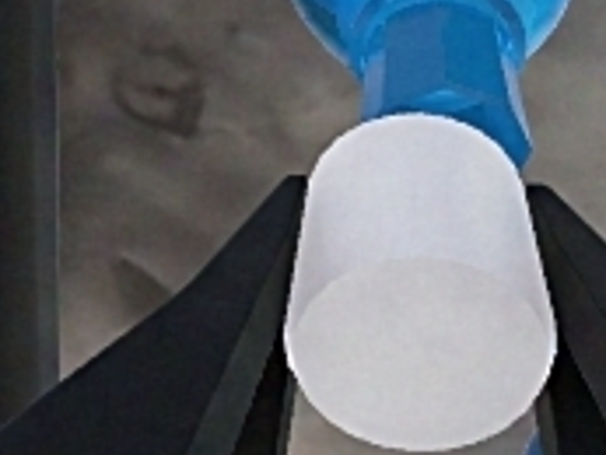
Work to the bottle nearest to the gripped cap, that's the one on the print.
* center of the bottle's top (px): (445, 150)
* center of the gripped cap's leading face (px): (414, 207)
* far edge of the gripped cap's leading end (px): (420, 293)
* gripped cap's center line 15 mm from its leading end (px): (417, 293)
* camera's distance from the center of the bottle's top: 11.9 cm
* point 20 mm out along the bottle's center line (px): (454, 266)
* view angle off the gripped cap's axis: 40 deg
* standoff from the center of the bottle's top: 0.77 cm
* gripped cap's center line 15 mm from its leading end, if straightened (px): (417, 303)
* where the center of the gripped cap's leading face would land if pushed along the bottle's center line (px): (413, 166)

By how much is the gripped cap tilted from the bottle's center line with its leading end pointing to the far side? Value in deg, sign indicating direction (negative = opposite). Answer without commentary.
6

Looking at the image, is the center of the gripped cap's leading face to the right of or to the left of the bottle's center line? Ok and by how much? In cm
0.49 cm left

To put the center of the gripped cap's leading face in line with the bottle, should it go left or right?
right

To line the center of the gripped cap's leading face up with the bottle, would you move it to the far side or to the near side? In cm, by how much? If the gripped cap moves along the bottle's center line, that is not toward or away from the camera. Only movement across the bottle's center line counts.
0.29 cm to the near side

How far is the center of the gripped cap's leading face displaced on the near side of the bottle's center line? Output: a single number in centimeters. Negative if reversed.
-0.29
